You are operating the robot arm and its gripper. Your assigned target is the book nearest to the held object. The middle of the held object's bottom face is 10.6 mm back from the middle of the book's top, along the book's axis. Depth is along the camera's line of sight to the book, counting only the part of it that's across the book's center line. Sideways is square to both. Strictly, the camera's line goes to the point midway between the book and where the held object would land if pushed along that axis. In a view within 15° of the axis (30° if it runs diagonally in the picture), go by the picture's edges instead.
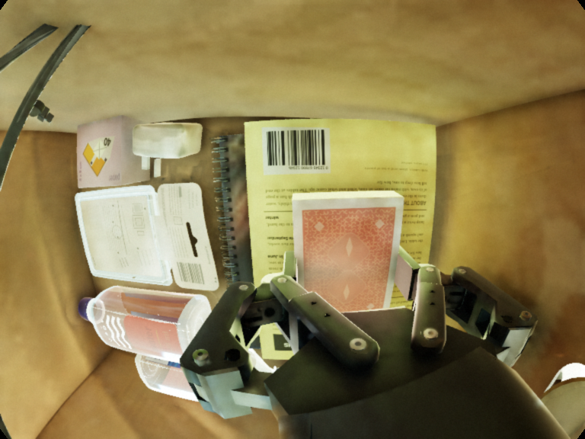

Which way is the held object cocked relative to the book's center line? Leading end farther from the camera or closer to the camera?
Closer

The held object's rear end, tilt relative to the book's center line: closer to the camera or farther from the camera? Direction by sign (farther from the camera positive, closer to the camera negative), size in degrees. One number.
5

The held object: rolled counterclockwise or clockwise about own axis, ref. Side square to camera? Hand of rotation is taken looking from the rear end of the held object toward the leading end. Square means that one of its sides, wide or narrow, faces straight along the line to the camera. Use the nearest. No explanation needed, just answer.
Clockwise

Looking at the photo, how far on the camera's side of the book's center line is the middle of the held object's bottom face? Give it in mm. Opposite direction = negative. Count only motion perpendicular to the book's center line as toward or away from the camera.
7.9
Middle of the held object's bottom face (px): (343, 257)
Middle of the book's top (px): (345, 260)
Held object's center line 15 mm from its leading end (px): (346, 268)
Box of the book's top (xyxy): [241, 122, 436, 359]
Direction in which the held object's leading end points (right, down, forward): [0.02, -0.31, 0.95]
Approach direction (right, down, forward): [0.04, -0.23, 0.97]
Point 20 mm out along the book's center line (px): (349, 272)
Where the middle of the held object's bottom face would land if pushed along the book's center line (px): (340, 251)
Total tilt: 5°
